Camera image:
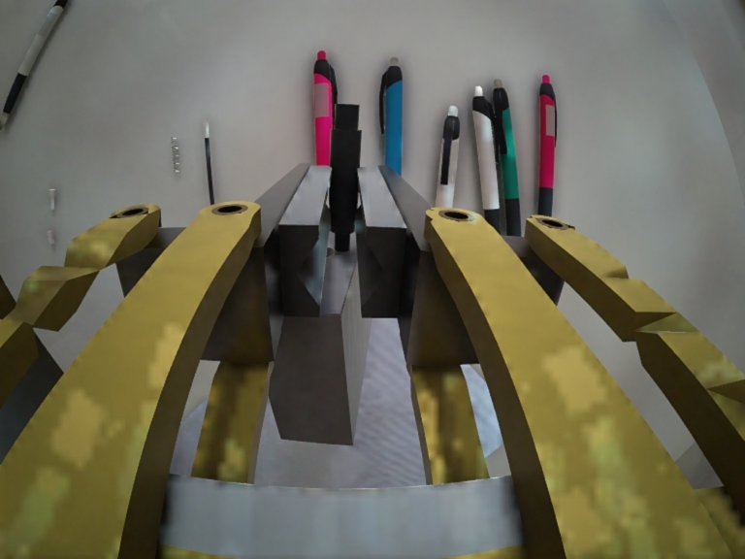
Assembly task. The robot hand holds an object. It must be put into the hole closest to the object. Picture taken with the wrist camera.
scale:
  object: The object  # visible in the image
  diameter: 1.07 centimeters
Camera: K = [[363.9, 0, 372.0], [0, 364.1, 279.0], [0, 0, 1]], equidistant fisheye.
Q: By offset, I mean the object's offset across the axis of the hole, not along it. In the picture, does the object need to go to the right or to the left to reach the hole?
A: It needs to go to the left.

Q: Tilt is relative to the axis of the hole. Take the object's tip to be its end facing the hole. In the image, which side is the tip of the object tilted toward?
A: Left
